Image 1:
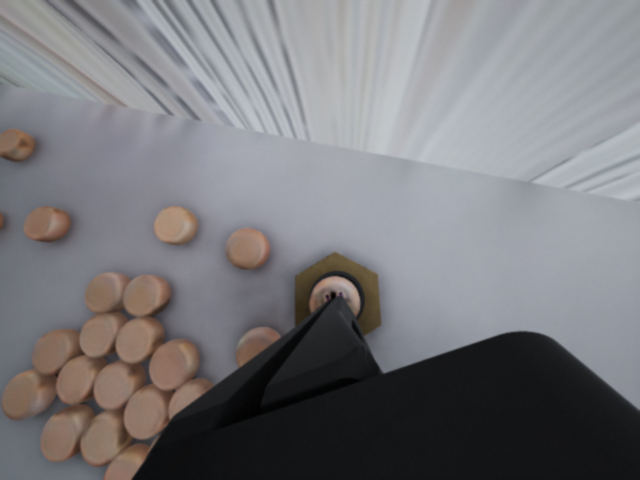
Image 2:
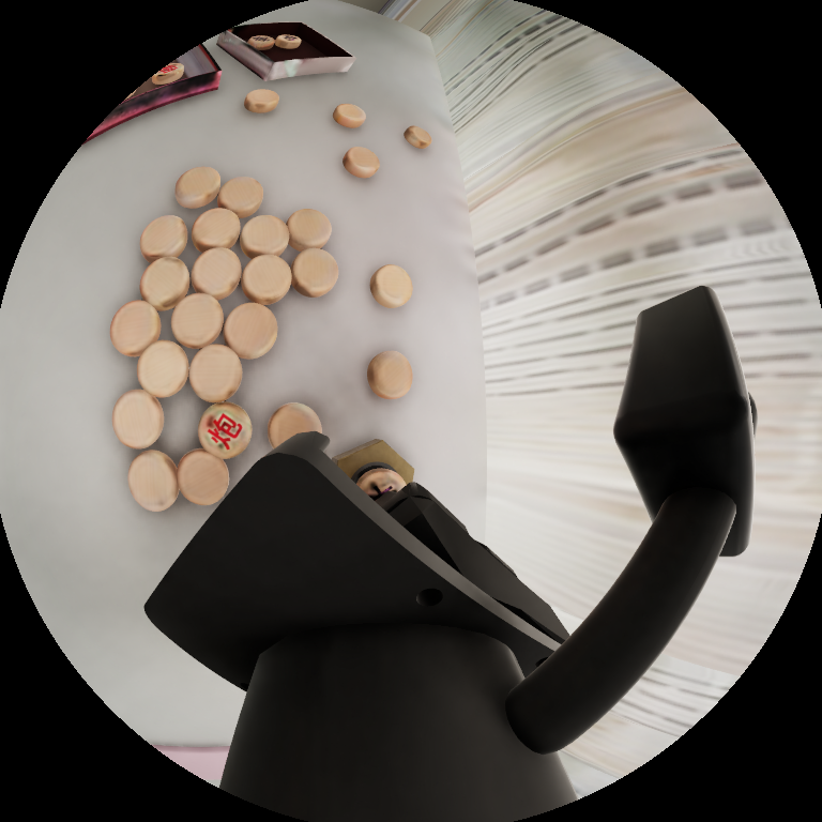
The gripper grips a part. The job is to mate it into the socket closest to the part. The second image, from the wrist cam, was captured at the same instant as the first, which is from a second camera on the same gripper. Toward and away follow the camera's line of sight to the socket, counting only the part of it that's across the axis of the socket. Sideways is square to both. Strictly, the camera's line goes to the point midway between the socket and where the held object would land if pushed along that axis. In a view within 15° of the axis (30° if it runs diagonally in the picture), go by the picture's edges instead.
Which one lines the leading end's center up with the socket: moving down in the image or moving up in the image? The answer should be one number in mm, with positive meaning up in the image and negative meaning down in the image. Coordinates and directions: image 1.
-0.3
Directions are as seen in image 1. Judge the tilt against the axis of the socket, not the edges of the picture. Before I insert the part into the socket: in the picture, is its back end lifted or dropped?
Dropped
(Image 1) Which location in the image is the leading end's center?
[336, 299]
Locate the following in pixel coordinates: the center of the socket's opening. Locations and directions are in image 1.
[336, 299]
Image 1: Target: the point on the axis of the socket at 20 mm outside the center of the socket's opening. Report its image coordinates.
[334, 301]
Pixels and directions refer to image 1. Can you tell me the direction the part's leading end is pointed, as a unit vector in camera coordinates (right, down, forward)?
[0.22, -0.07, 0.97]
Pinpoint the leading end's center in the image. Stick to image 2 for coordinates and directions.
[379, 491]
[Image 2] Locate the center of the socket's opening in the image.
[375, 490]
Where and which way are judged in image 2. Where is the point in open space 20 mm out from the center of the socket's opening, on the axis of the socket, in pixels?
[394, 499]
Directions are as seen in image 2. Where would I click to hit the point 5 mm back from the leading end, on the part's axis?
[381, 493]
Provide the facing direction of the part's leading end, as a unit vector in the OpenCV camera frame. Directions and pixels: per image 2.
[-0.29, 0.03, 0.96]
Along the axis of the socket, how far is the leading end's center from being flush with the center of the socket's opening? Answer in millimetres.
4.0 mm
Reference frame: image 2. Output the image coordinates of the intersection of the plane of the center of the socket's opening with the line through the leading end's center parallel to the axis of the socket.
[375, 489]
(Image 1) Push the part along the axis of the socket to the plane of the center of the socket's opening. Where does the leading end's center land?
[336, 299]
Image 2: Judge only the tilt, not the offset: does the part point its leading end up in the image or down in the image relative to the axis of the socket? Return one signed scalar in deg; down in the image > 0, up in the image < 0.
-7.6
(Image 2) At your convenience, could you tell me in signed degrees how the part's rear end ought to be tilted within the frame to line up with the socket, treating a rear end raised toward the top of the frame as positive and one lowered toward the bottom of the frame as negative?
+7.6°
